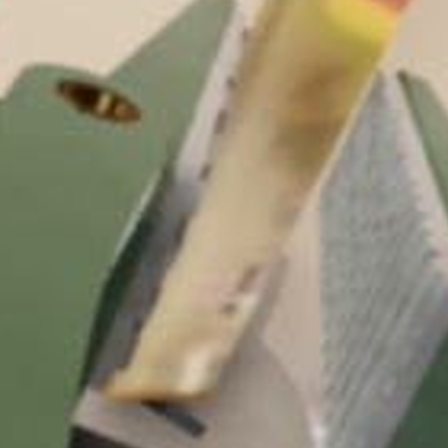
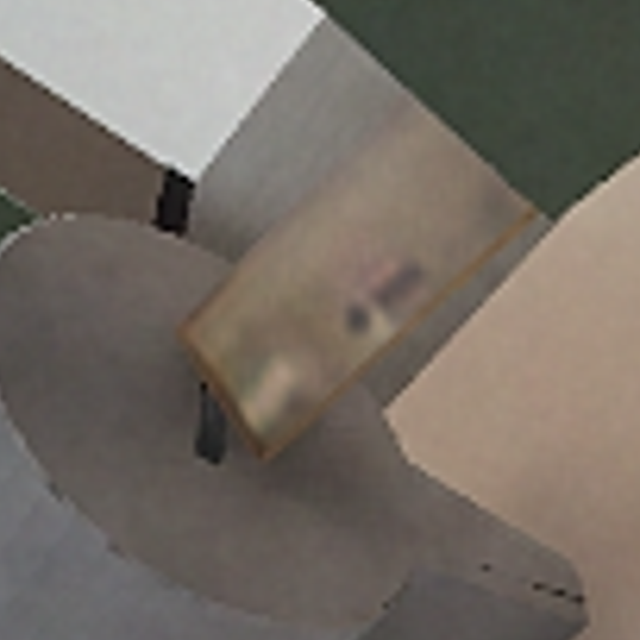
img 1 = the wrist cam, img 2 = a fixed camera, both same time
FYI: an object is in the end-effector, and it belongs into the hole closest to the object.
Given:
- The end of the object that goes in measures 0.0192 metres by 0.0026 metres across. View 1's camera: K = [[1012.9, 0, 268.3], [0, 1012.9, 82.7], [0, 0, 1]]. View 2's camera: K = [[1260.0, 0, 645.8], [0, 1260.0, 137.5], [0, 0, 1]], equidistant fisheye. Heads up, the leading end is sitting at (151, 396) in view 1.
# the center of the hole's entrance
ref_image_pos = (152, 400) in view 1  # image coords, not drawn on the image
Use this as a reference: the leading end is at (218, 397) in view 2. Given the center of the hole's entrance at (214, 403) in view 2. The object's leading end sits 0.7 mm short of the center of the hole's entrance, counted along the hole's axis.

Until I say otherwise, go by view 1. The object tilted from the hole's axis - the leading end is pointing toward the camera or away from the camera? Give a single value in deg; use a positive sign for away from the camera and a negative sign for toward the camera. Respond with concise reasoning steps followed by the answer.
Leading end at (151, 396)
50 mm back along its center line: (267, 147)
If it were straight, that would be at (266, 165)
The difference has a component of 17.8 px away from the camera
At about 3.53 px/mm, that's 17.8 / 3.53 = 5.0 mm
Its tail end leans asin(5.0 / 50) = 6° that way, so its leading end points toward the camera
Answer: -6
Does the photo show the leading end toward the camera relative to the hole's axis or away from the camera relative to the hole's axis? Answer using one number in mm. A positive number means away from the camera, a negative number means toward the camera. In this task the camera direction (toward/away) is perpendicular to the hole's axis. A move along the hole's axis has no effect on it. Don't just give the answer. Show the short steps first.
View 1: leading end at (151, 396), hole at (152, 400)
View 2: leading end at (218, 397), hole at (214, 403)
Let g be the gap along the axis, d the offset away from view 1's camera, and s the offset to the right in view 1
s ≈ -0.3 mm
In view 1 it looks 0.5 mm out along the axis: 0.7 g + 0.71 d = 0.5
In view 2 it looks -0.1 mm across the axis (right is positive): 0.88 d + 0.47 s = -0.1
Solving: g = 0.7 mm, d = 0.0 mm
Answer: 0.0
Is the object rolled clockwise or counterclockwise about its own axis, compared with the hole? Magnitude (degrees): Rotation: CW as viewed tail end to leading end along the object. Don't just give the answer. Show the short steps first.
Across its leading end, its midline runs from (98, 394) to (202, 399)
Matched to the hole, that would run from (104, 367) to (200, 426)
So it's rolled about 41° counterclockwise
Answer: counterclockwise, 41 degrees
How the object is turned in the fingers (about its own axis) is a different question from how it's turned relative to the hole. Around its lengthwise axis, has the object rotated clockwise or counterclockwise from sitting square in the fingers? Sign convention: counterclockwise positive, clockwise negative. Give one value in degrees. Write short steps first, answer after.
Across its leading end, its midline runs from (98, 394) to (202, 399)
Square in the fingers, that would run from (99, 375) to (204, 417)
So it's rolled about 26° counterclockwise
Answer: +26
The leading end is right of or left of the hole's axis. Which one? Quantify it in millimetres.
left, 0.3 mm
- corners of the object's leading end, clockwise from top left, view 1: (97, 388), (200, 393), (204, 404), (100, 399)
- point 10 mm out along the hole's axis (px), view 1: (172, 359)
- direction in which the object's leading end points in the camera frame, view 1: [-0.38, 0.85, 0.36]
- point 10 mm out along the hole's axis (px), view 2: (262, 345)
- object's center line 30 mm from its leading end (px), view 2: (395, 221)
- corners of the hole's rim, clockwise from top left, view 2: (208, 343), (232, 357), (222, 468), (194, 454)
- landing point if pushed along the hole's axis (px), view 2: (214, 401)
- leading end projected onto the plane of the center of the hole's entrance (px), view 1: (150, 399)
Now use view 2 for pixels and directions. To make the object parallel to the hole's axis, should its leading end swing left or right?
right
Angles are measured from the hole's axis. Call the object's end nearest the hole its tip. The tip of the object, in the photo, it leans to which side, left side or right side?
left
